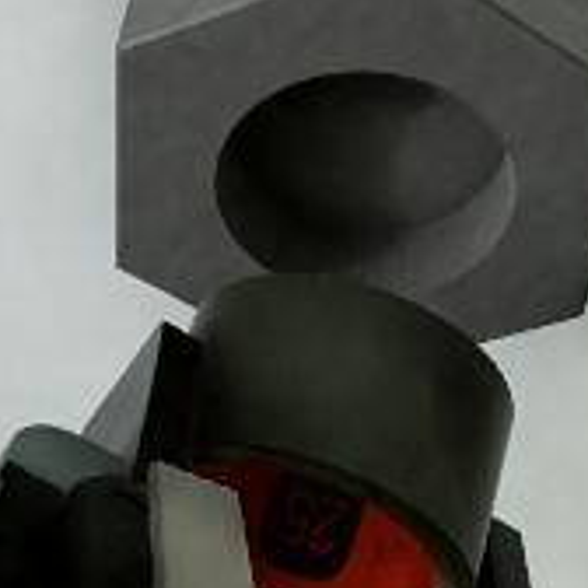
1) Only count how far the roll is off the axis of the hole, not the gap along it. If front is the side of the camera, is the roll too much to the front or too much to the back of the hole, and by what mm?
Too much to the back, 2.5 mm.

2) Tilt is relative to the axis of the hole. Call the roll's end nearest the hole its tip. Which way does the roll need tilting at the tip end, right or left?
Left

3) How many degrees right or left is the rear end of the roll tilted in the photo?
13.1° left.

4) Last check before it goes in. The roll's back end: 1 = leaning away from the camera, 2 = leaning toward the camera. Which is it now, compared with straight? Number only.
1

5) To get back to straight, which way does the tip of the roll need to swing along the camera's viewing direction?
Away from the camera
